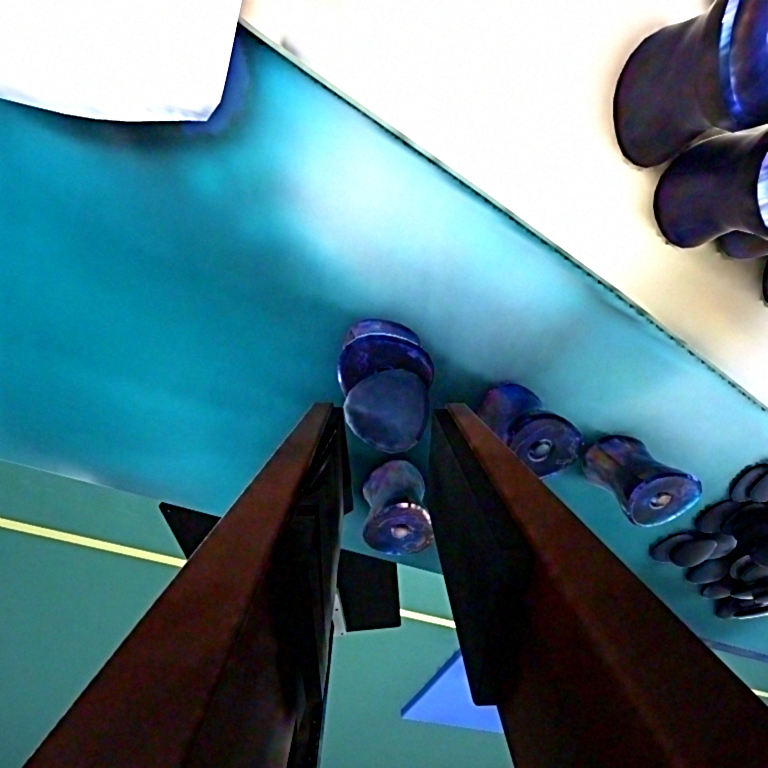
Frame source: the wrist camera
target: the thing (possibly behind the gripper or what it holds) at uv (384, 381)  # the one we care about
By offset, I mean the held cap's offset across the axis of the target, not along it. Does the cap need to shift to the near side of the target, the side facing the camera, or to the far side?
near
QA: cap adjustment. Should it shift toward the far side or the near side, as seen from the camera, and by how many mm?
Near side, 6 mm
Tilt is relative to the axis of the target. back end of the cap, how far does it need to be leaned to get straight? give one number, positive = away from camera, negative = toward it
+16°
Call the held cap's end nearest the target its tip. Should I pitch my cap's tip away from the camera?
No.
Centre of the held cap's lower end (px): (388, 410)
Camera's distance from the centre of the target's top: 6.4 cm
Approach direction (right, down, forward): [-0.05, -0.39, 0.92]
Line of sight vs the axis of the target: 23 deg
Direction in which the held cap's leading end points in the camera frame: [-0.03, -0.12, 0.99]
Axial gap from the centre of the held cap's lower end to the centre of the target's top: 3 mm
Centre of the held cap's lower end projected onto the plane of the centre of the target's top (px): (387, 403)
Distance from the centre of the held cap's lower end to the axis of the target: 6 mm
